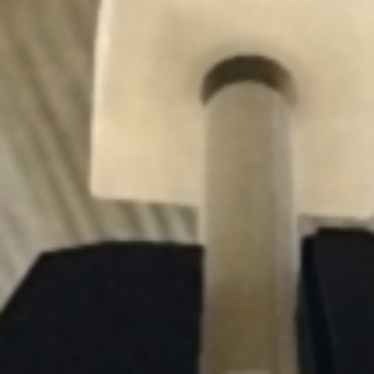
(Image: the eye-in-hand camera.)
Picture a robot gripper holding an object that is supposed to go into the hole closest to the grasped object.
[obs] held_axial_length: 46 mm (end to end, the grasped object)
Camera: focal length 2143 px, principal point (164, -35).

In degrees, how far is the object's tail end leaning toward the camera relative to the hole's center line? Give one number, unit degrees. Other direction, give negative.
9
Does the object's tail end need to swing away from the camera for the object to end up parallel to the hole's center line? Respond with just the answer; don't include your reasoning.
Yes
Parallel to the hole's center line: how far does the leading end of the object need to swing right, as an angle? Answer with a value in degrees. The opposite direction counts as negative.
-1
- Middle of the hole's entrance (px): (248, 94)
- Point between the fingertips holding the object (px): (246, 351)
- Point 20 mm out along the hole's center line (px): (256, 230)
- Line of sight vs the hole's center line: 37°
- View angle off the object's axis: 29°
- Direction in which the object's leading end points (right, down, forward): [0.03, -0.42, 0.91]
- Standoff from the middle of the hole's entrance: 4.2 mm
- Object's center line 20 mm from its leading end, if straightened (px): (255, 259)
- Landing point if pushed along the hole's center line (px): (245, 92)
